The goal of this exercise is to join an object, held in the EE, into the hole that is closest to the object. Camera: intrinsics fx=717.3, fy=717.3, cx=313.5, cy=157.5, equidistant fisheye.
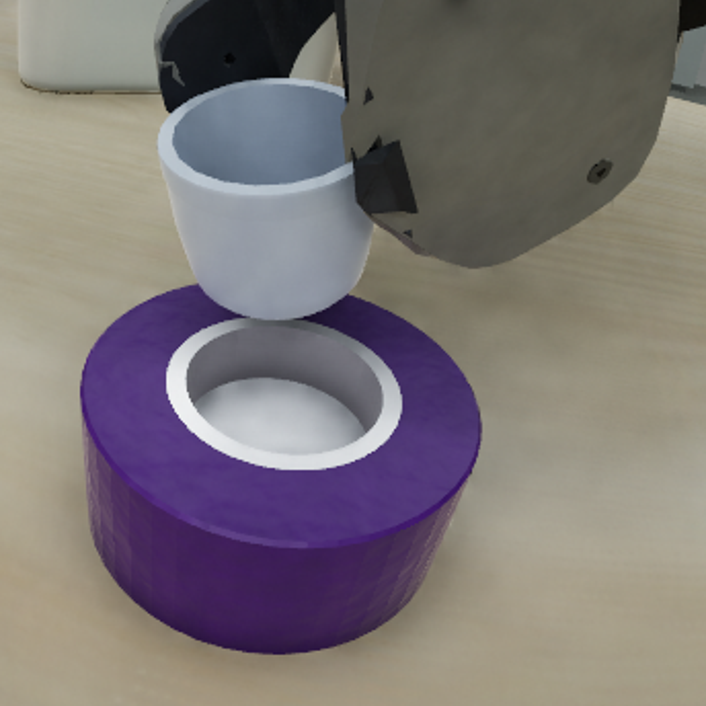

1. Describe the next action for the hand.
Swing the object's back end 9.2° to the right and 11.5° away from the viewer, pivoting on its bottom. Shift the object 4 mm to the right and 11 mm toward the viewer. Then push it straight in.
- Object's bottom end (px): (279, 263)
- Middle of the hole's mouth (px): (285, 384)
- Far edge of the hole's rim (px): (292, 328)
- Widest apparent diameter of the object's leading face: 171 px
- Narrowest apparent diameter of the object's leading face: 111 px
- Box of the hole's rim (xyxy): [185, 326, 383, 454]

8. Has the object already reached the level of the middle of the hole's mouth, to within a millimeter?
No
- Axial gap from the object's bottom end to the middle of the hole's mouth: 14 mm
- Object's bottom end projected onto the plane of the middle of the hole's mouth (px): (268, 337)
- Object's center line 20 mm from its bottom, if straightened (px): (298, 135)
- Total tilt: 14.7°
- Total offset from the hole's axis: 11 mm
